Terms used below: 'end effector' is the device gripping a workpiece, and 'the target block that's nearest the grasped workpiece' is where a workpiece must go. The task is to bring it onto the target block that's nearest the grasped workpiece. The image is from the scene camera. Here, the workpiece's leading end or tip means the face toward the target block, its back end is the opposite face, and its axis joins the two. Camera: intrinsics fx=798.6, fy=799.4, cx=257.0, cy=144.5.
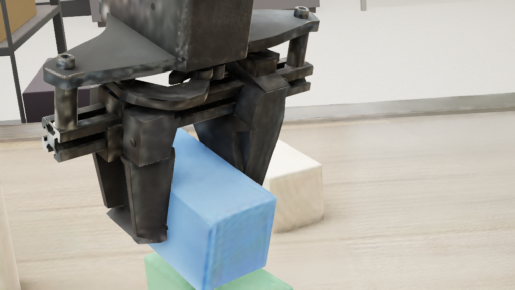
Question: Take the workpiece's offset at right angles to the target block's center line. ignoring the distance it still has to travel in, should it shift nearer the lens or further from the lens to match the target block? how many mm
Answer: further from the lens, 2 mm
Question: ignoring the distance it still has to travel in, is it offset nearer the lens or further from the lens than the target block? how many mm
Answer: nearer the lens, 2 mm
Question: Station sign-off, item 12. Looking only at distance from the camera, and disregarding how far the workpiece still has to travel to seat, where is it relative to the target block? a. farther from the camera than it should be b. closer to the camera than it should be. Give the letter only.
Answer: b
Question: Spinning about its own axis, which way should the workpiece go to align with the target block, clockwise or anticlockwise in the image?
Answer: It should go clockwise.
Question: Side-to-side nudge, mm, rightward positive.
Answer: 10 mm
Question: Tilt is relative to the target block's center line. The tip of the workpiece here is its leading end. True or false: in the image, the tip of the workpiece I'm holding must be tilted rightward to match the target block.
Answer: True
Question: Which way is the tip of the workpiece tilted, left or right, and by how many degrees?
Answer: Left, 10 degrees
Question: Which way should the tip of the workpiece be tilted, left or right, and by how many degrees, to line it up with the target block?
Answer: Right, 10 degrees
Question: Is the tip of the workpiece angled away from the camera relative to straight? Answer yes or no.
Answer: yes
